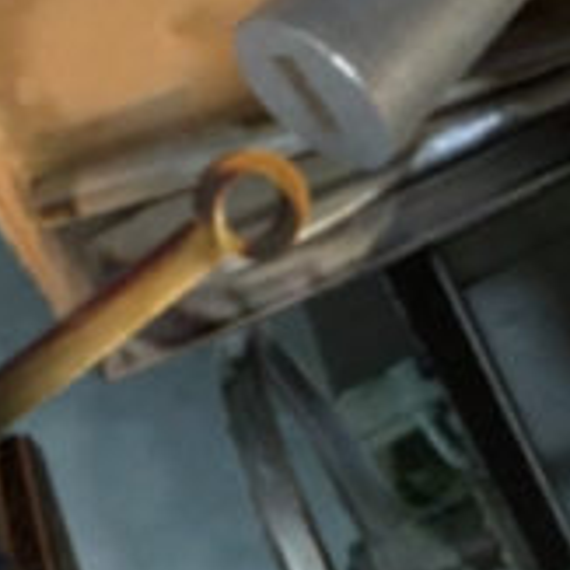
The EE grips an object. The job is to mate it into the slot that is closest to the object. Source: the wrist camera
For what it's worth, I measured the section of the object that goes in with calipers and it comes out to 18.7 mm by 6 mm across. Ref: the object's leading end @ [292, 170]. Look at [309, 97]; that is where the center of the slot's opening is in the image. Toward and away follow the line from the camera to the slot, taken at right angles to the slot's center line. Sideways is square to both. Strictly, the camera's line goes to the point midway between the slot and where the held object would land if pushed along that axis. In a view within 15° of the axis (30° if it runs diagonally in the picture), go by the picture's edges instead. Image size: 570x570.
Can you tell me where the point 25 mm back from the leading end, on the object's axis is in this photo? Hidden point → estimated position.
[180, 261]

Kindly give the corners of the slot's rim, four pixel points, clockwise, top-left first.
[269, 55], [291, 56], [349, 139], [326, 136]

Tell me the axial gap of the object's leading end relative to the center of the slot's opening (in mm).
12.7

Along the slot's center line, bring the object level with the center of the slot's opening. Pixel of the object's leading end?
[337, 120]

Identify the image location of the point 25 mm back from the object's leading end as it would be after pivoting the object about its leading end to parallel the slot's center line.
[196, 273]

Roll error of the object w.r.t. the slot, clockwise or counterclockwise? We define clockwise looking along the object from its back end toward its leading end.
Counterclockwise

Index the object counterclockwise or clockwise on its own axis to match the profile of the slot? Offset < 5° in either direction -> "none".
Clockwise

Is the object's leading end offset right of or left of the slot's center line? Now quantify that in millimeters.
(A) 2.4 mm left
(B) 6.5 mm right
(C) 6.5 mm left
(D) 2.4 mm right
B

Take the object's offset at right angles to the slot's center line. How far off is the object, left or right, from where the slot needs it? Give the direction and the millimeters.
6.5 mm right

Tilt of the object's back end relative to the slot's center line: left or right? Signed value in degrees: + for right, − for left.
-7

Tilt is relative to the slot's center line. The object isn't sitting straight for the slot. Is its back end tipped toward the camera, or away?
Away

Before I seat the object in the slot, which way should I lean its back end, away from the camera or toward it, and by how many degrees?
Toward the camera, by 8 degrees.
